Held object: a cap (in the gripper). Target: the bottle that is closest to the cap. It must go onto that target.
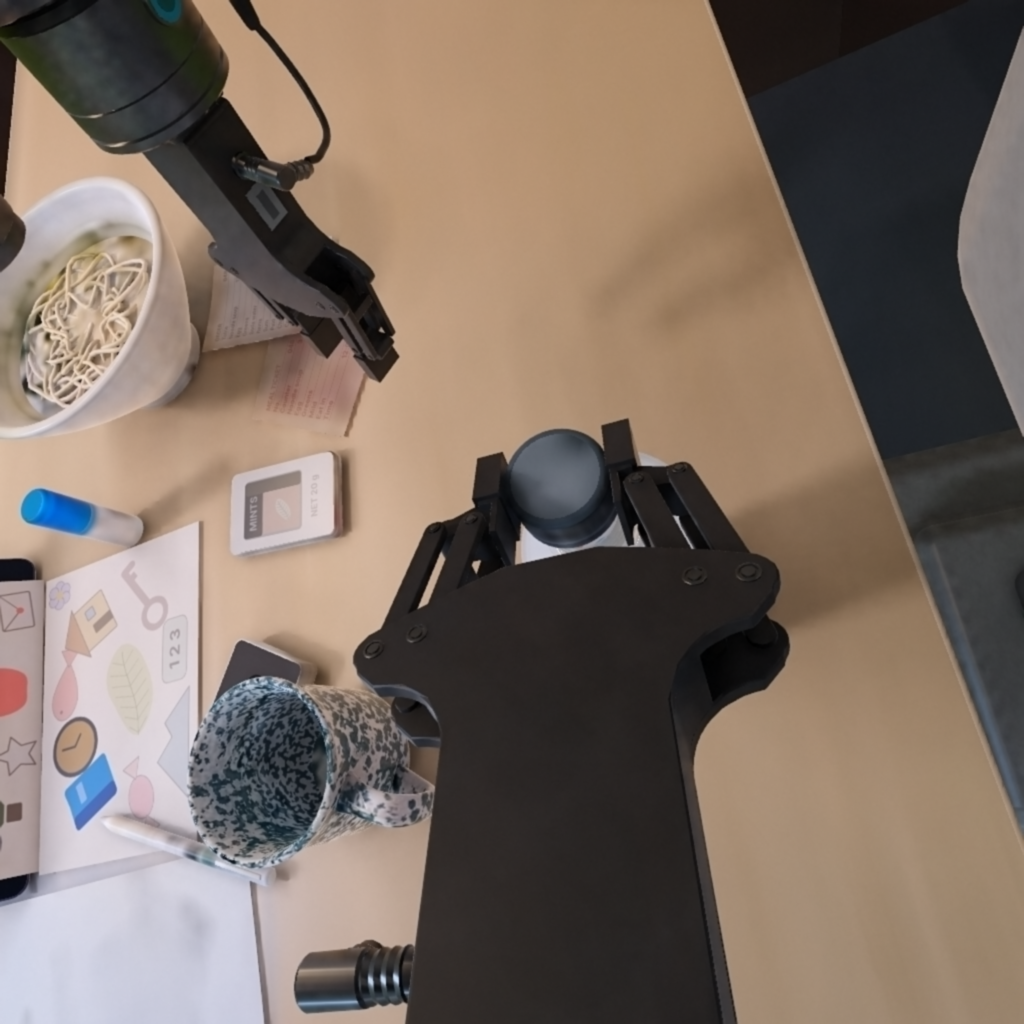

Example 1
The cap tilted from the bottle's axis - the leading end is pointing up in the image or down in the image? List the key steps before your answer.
Leading end at [569, 499]
10 mm back along its center line: [561, 486]
If it were straight, that would be at [559, 490]
The difference has a component of 3.5 px up in the image
At about 3.37 px/mm, that's 3.5 / 3.37 = 1.0 mm
Its back end leans asin(1.0 / 10) = 6° that way, so its leading end points down in the image
=> down
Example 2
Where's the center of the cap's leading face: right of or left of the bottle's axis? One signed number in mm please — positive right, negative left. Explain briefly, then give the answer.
Leading end at [569, 499], bottle at [580, 511]
Gap along the axis ≈ 6.9 mm
Pushed straight on, it lands at [576, 505]
Its miss has a component of 4.0 px left
Scale that way ≈ 3.2 px/mm
Offset = 4.0 / 3.2 = 1.2 mm
=> -1.2
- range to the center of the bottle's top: 21.3 cm
